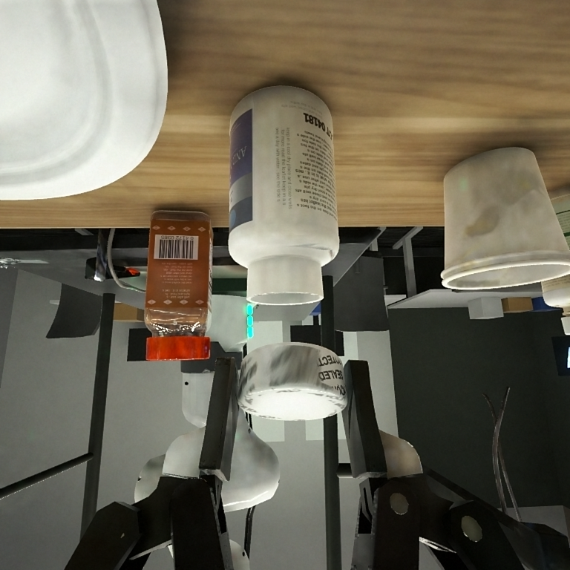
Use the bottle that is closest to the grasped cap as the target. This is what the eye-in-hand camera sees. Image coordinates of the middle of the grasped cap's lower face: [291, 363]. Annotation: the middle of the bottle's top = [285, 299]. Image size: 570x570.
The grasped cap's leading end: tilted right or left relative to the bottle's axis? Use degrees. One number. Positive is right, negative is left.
1

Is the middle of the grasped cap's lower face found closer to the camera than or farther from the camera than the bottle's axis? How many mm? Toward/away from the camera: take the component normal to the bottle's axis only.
Hard to tell from this view: somewhere between 5 mm closer and 6 mm farther. A closer look or another angle would help.

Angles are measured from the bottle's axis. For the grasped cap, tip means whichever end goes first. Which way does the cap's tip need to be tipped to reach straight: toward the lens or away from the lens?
Toward the lens, by 26°.

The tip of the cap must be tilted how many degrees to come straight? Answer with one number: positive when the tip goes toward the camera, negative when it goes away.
+26°
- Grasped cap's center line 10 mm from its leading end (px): [291, 389]
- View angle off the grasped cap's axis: 66 degrees
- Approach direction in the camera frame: [-0.02, -0.98, 0.20]
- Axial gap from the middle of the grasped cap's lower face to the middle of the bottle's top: 26 mm
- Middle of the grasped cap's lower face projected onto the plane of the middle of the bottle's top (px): [289, 299]
